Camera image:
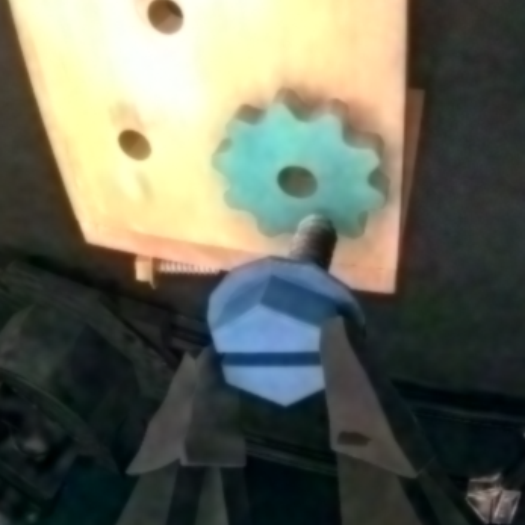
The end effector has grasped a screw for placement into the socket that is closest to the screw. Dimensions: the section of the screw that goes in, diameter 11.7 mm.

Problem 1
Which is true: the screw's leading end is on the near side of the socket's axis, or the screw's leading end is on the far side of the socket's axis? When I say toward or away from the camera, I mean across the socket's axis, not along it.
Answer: Far side
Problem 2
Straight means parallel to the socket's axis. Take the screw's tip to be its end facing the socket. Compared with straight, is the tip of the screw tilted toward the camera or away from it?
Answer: The tip is tilted 17° away from the camera.
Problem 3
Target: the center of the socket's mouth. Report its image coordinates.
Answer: (297, 182)
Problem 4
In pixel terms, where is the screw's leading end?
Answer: (316, 229)
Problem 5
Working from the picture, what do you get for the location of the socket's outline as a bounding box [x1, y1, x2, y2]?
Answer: [277, 166, 317, 198]
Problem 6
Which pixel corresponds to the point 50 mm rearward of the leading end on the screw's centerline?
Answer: (279, 333)
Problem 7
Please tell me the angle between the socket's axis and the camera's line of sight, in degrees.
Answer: 41°
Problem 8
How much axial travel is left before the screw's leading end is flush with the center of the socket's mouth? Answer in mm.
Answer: 9 mm
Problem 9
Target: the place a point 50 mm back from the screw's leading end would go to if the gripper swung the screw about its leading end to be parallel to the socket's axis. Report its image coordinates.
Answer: (267, 372)
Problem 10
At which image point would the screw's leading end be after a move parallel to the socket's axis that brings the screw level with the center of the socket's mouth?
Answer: (323, 209)
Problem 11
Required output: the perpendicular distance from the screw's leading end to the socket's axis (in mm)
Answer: 12 mm
